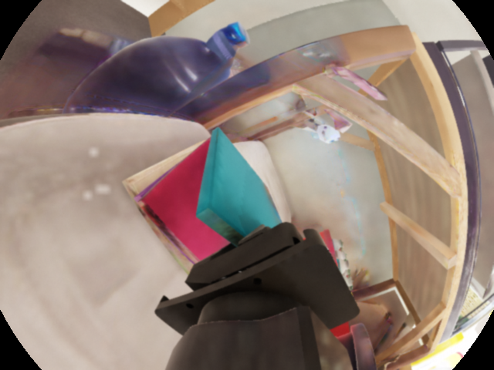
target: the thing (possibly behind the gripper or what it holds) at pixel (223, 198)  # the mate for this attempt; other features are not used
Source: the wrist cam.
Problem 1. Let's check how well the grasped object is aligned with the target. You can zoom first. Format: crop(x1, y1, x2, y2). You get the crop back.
crop(50, 20, 320, 290)
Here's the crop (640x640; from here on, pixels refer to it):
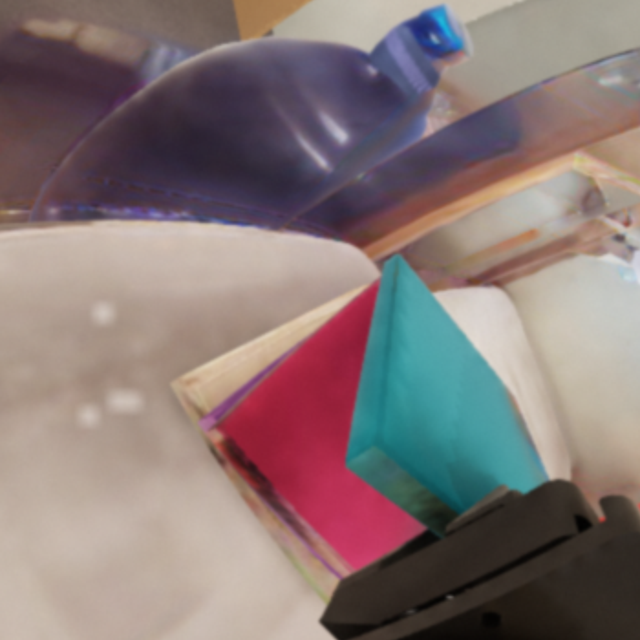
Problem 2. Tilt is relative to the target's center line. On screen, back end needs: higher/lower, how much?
Lower, 13.8°
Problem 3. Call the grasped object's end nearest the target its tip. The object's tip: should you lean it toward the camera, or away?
away
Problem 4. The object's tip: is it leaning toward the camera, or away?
toward
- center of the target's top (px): (409, 422)
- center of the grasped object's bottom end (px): (466, 420)
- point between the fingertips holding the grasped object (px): (493, 507)
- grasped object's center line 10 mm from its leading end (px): (481, 411)
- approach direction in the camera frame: [-0.89, 0.31, 0.32]
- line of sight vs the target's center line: 63.1°
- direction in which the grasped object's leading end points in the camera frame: [-0.82, 0.53, 0.20]
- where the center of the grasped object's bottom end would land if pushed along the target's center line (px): (414, 437)
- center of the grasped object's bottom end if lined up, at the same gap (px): (461, 404)
